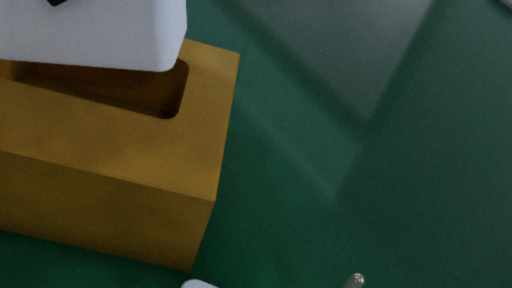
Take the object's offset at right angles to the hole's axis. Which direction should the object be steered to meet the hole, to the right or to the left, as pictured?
It should be steered to the right.
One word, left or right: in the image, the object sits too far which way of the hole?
left
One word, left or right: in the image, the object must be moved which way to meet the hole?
right
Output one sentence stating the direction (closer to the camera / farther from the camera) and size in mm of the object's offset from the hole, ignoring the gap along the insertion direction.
The object is 3.8 mm farther from the camera.
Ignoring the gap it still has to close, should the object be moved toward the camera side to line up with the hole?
Yes
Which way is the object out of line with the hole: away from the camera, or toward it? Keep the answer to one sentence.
It is out of line away from the camera.
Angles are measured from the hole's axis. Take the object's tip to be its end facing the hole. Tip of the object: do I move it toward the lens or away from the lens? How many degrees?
Away from the lens, 4°
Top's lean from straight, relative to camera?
4° away from the camera.
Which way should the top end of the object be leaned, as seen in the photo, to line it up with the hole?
Right
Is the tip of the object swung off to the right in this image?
Yes.
